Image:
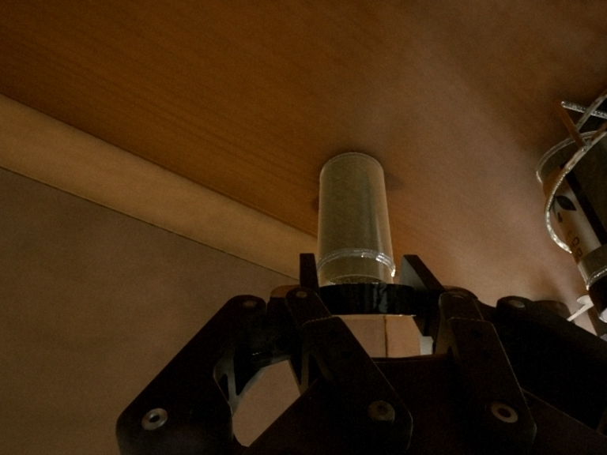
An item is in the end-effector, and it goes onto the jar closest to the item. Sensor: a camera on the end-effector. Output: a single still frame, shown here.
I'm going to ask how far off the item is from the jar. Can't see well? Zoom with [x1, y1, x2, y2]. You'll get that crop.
[270, 130, 480, 340]
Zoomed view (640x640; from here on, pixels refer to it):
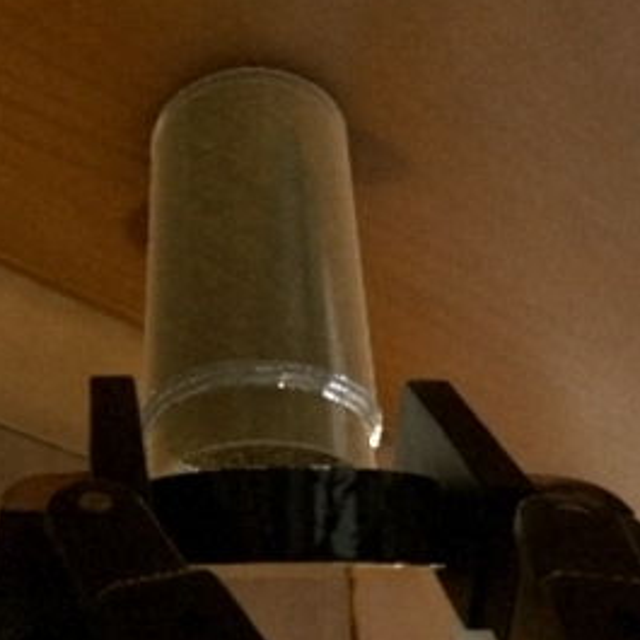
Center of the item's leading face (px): (282, 487)
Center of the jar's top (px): (261, 495)
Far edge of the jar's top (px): (263, 542)
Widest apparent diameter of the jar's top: 231 px
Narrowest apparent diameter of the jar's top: 102 px
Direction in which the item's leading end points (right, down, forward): [0.00, -0.95, 0.30]
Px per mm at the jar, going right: 5.7
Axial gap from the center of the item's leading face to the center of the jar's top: 11.2 mm
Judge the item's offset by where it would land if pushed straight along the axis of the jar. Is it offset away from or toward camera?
Toward
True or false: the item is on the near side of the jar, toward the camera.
True
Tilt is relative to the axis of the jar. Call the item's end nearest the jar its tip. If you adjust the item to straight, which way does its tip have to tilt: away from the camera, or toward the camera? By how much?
Away from the camera, 19 degrees
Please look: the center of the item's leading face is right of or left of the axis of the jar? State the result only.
Right
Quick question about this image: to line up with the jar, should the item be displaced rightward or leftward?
It should be displaced leftward.
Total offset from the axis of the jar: 26.0 mm
